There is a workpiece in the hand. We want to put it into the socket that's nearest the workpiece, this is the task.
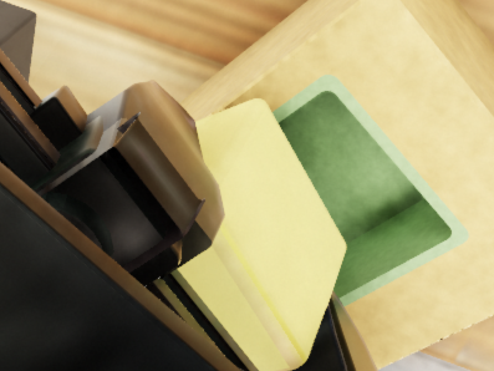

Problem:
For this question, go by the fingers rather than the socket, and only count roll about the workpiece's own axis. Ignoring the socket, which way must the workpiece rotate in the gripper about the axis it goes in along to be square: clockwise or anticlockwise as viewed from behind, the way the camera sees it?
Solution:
anticlockwise

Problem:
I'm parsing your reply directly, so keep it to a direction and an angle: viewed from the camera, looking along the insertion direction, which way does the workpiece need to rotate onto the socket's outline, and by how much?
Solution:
counterclockwise 13°

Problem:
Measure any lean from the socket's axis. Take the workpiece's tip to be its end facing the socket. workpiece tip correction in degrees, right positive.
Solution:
-3

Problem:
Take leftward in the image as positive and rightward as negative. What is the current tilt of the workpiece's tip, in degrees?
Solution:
-3°

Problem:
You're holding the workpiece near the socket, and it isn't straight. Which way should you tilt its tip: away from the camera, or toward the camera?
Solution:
away

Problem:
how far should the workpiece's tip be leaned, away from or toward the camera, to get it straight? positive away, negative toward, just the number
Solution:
+4°

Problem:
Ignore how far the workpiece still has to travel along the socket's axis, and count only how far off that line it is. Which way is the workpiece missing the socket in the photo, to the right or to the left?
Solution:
It's missing it to the left.
